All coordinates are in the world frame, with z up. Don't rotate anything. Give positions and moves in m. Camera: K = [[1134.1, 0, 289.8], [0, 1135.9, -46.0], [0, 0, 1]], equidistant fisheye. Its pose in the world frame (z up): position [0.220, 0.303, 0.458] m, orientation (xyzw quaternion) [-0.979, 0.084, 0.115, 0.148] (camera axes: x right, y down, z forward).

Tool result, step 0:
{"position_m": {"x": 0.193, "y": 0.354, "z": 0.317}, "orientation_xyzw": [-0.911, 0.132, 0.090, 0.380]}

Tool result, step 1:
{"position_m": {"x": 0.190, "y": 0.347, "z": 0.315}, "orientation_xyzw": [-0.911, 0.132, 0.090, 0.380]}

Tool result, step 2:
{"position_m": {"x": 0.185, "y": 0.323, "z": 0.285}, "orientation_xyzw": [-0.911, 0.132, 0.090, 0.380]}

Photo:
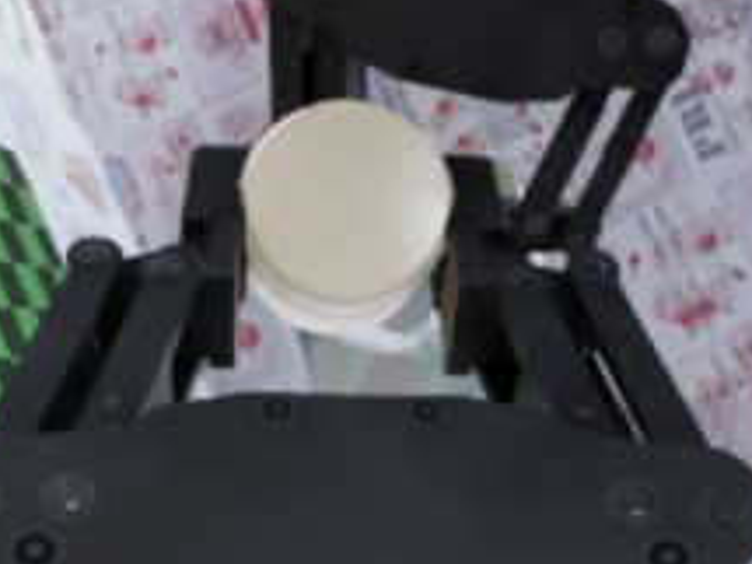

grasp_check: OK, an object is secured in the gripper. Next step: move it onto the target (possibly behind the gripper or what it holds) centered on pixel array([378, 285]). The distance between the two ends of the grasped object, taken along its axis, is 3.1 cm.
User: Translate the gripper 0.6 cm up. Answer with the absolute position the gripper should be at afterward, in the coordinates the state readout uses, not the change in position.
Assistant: {"x": 0.185, "y": 0.323, "z": 0.291}
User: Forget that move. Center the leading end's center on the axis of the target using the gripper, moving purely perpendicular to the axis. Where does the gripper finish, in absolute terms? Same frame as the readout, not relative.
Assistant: {"x": 0.189, "y": 0.316, "z": 0.285}
